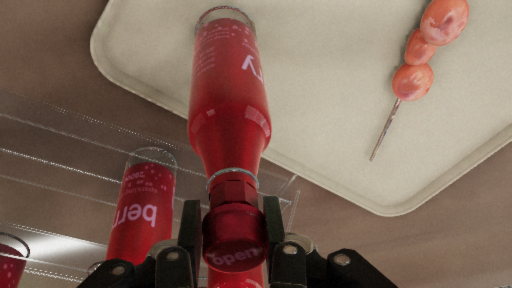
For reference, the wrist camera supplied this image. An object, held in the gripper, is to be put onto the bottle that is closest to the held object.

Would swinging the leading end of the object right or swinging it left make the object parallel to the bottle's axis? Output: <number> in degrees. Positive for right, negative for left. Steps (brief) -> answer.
Leading end at (234, 224)
10 mm back along its center line: (234, 242)
If it were straight, that would be at (235, 242)
The difference has a component of 0.4 px left
At about 2.29 px/mm, that's 0.4 / 2.29 = 0.2 mm
Its rear end leans asin(0.2 / 10) = 1° that way, so its leading end points right
=> -1

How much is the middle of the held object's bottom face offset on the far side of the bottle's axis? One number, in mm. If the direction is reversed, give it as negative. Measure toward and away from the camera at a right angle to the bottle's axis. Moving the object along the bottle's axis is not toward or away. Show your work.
Leading end at (234, 224), bottle at (234, 216)
Gap along the axis ≈ 5.8 mm
Pushed straight on, it lands at (233, 214)
Its miss has a component of 2.4 px to the near side
Scale that way ≈ 1.38 px/mm
Offset = 2.4 / 1.38 = 1.7 mm
=> -1.7
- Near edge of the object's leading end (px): (233, 203)
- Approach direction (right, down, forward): [-0.08, -0.65, 0.75]
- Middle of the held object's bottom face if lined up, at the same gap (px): (234, 226)
